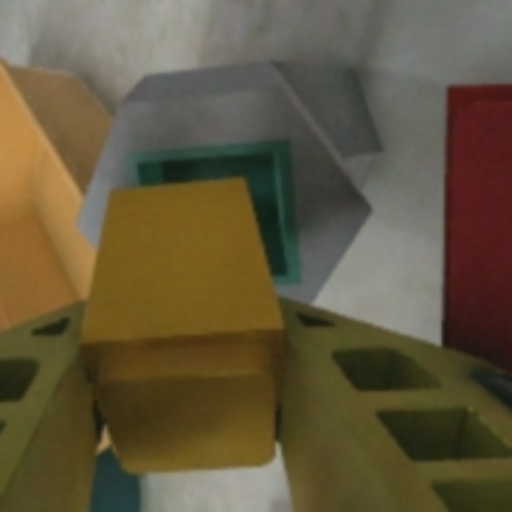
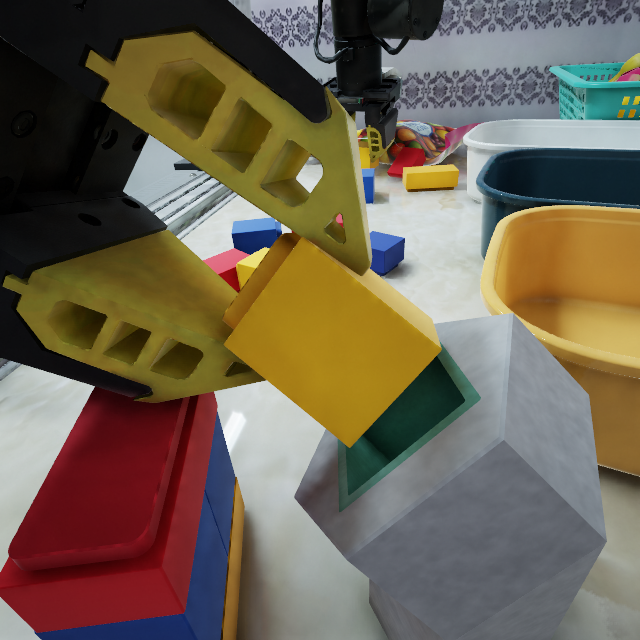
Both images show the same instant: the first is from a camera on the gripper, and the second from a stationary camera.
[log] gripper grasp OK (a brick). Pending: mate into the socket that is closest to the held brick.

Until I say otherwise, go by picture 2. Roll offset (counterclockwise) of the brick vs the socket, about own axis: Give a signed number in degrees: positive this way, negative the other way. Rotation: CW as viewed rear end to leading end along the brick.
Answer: -3
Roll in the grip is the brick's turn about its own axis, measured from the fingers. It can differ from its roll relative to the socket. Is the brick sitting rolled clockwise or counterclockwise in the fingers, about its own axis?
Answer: Counterclockwise
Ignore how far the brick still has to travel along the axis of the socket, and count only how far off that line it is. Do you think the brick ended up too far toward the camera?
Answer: Yes
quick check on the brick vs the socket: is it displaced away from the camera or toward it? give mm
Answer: toward the camera, 2 mm
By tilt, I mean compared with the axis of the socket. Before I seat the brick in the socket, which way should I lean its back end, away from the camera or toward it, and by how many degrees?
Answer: Toward the camera, by 12 degrees.
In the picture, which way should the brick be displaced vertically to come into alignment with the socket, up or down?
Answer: Down
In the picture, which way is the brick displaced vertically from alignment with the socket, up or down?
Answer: Up
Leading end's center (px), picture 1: [183, 234]
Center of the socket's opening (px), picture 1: [213, 220]
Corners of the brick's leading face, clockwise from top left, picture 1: [108, 189], [244, 176], [249, 275], [129, 285]
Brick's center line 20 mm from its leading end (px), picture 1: [186, 303]
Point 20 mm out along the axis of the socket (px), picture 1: [209, 270]
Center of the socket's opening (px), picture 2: [393, 411]
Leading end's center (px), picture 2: [395, 377]
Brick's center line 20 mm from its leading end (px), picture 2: [335, 328]
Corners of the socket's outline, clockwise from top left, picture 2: [344, 418], [429, 344], [466, 400], [348, 496]
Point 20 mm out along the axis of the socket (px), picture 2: [340, 362]
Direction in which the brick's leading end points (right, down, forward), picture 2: [0.78, 0.63, -0.02]
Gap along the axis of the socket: 7 mm
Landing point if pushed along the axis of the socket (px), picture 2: [414, 395]
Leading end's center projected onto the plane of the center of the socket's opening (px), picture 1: [186, 218]
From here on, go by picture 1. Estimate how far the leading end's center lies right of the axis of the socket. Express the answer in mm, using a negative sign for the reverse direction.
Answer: -7
